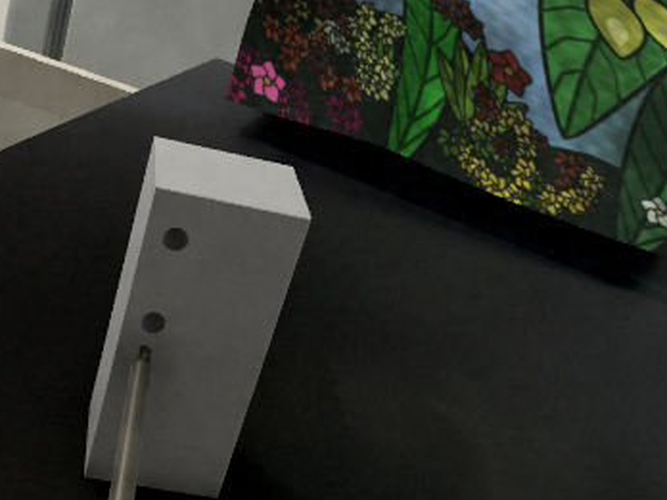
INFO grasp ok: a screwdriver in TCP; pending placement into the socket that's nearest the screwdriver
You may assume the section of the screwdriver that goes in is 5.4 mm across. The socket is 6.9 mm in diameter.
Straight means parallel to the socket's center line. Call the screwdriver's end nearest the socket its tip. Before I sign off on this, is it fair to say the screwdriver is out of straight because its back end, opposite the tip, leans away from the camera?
No

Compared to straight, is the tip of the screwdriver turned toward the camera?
No

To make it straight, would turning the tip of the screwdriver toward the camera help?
Yes

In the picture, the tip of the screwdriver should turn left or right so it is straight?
left

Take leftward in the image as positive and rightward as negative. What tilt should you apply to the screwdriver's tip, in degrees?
4°

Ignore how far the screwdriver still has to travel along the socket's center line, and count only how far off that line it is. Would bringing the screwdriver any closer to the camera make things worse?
No

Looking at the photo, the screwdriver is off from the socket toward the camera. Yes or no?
No

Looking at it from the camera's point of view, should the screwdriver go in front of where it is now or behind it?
front

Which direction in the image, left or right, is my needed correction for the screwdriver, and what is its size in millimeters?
Right, 2.6 mm
